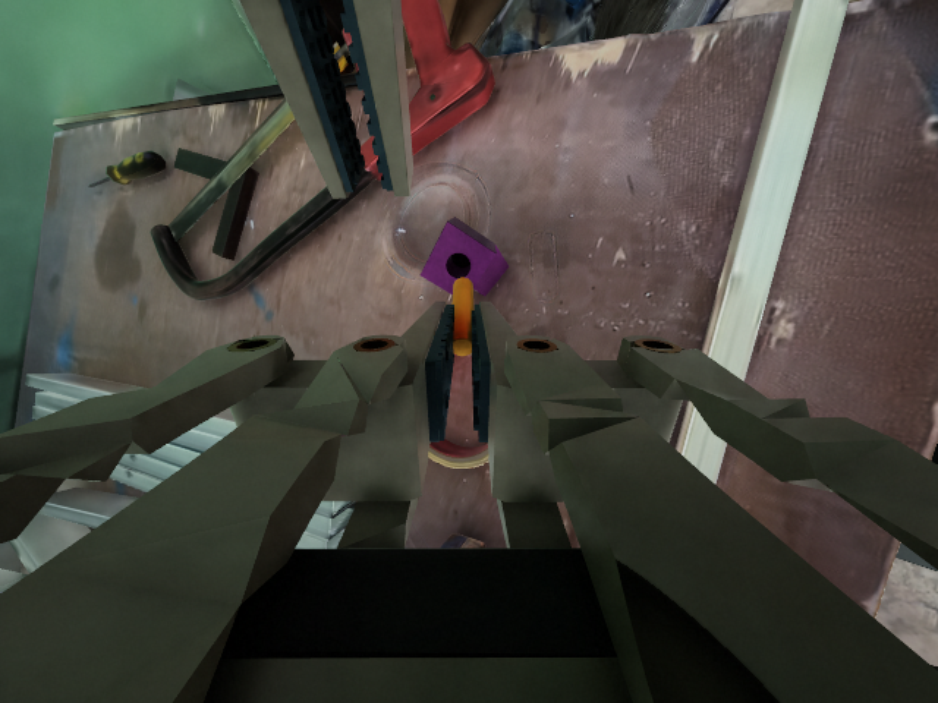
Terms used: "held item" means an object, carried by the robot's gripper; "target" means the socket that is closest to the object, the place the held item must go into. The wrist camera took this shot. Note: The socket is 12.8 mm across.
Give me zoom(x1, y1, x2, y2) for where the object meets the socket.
zoom(420, 190, 570, 340)
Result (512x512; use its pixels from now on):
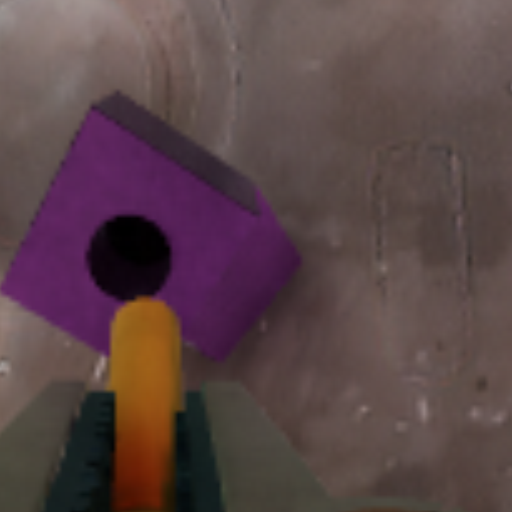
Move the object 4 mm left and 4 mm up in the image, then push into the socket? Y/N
No. Tilt the object's back end 4° left and 15° up in the image, pivoting on its leading end. Then make that move, and slide it straight in.
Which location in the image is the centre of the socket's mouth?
(129, 259)
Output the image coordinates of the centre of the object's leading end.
(146, 319)
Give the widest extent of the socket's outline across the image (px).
89
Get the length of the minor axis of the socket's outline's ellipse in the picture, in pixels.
85
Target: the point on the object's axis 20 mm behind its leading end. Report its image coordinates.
(144, 405)
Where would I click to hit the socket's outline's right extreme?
(172, 259)
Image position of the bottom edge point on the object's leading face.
(146, 344)
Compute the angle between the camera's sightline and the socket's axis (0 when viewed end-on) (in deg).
13
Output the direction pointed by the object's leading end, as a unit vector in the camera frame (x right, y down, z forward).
[-0.01, -0.70, 0.71]
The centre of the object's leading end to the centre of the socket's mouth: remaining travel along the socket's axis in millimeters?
Hard to tell when looking along the axis: about 7 to 22 mm. A look from the side would settle it.
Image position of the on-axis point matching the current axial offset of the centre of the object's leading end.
(117, 286)
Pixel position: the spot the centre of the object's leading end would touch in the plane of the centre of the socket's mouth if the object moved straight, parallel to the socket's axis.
(154, 288)
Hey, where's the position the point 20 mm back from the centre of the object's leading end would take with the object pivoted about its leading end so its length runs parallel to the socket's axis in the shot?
(133, 364)
